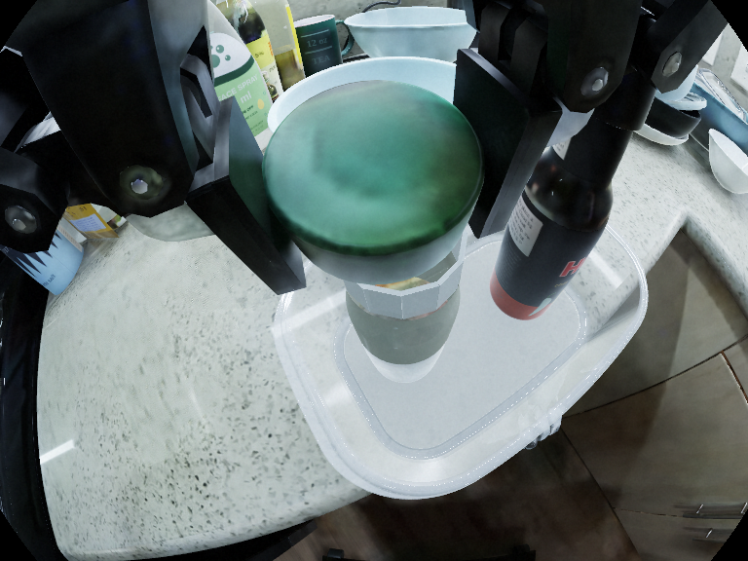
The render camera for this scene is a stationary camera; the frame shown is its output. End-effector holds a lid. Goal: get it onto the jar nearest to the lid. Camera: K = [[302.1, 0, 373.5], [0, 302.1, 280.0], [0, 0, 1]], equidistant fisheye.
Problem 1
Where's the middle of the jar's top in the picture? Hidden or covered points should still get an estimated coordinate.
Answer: (399, 235)
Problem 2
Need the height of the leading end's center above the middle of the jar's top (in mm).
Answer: 17 mm
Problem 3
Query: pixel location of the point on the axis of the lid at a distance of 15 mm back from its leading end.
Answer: (372, 151)
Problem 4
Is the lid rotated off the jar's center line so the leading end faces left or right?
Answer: left
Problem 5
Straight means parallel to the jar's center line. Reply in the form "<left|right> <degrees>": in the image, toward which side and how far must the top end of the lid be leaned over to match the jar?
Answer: left 2
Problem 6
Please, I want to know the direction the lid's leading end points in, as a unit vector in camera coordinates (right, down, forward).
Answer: [0.06, 0.28, 0.96]
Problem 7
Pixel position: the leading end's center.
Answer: (376, 194)
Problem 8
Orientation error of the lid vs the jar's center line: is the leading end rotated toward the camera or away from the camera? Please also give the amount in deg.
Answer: away, 15°
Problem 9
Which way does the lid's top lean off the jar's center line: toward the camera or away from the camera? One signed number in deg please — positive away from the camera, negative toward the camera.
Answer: -15
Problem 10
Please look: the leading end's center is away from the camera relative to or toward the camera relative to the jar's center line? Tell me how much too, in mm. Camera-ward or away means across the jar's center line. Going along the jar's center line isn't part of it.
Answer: toward, 1 mm
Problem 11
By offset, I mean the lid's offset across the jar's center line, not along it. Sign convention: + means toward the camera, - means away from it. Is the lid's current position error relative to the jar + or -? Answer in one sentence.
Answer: The error is +.
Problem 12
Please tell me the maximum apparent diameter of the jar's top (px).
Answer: 135 px
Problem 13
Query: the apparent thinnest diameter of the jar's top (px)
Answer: 105 px
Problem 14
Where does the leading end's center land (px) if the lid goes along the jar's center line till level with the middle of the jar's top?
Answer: (383, 241)
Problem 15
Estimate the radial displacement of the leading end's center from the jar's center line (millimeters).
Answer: 5 mm
